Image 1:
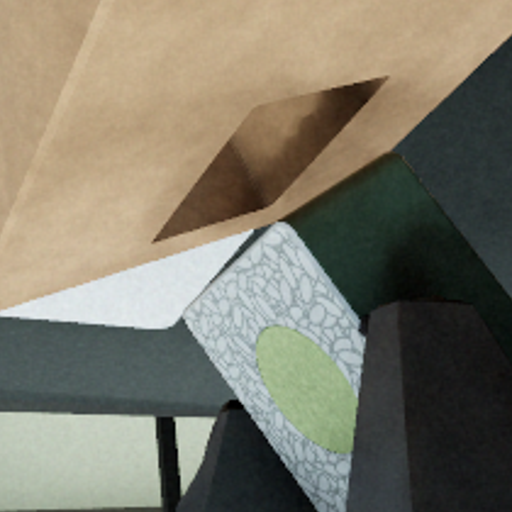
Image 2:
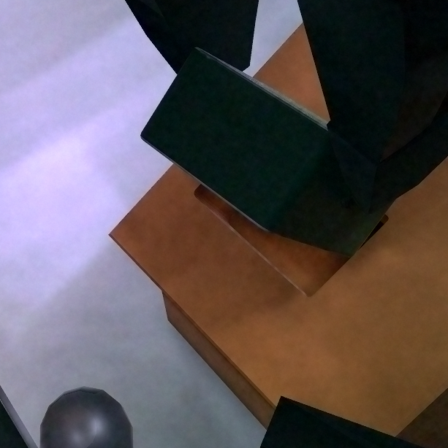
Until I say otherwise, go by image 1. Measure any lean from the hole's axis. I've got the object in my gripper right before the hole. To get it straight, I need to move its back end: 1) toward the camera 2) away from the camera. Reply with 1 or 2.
1

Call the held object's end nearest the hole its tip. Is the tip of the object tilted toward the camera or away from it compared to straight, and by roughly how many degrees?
Toward the camera, 9°

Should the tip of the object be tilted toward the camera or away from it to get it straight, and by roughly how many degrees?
Away from the camera, 9°

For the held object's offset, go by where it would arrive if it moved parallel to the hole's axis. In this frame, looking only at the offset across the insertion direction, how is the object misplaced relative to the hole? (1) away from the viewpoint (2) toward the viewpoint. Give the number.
2

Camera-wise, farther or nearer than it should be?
Nearer

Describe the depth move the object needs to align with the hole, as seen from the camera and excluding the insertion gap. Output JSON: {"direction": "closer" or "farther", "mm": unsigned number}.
{"direction": "farther", "mm": 11}

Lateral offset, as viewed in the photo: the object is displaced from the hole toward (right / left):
Left

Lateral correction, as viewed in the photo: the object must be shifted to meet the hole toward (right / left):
Right

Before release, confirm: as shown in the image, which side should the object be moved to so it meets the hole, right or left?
Right

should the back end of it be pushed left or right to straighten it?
left

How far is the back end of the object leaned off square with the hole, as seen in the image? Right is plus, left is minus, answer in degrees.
8°
